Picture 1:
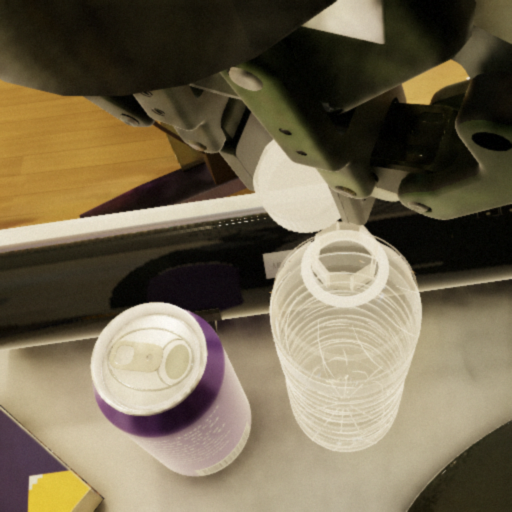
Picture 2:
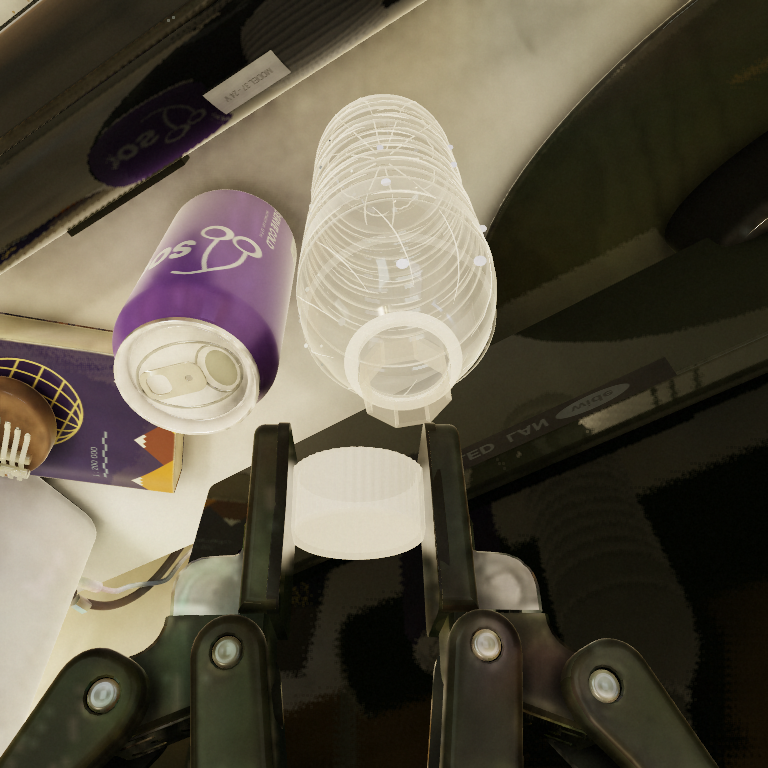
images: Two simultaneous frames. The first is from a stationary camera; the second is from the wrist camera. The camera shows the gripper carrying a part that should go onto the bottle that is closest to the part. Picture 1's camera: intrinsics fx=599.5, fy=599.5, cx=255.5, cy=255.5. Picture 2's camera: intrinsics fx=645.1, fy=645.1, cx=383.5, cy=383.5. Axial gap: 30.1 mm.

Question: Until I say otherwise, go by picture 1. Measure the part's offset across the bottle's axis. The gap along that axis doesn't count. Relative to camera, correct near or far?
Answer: Near
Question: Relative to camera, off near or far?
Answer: Far
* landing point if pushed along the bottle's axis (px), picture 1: (311, 238)
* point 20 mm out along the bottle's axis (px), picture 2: (412, 446)
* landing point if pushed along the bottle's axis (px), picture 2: (357, 393)
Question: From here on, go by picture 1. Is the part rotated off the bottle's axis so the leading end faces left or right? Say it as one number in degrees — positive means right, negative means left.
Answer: 8
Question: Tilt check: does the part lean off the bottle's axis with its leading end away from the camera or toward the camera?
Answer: away
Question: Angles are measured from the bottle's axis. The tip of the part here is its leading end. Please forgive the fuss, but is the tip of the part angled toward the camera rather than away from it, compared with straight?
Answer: No
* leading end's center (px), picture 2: (357, 478)
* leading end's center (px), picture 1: (307, 188)
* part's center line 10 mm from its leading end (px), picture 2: (357, 521)
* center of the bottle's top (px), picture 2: (406, 392)
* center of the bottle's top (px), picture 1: (345, 249)
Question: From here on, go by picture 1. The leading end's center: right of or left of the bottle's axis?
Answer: left
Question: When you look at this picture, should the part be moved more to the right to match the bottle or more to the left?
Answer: right
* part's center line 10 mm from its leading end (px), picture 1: (301, 177)
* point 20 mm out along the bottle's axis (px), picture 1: (345, 217)
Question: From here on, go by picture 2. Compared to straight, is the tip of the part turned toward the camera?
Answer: Yes
